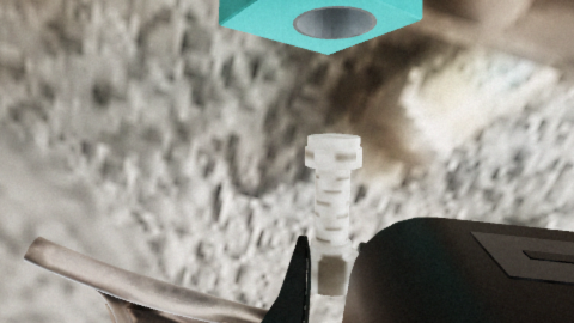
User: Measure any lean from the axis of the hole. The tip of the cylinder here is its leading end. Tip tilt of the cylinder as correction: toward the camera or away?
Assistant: As correction, the tip should be tilted 13° away from the camera.
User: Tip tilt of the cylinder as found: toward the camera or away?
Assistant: As found, the tip is tilted 13° toward the camera.
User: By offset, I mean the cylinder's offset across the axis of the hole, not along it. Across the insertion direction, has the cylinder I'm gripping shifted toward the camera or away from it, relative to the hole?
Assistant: It has shifted away from the camera.
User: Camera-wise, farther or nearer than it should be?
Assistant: Farther
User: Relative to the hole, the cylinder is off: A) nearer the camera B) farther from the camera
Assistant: B
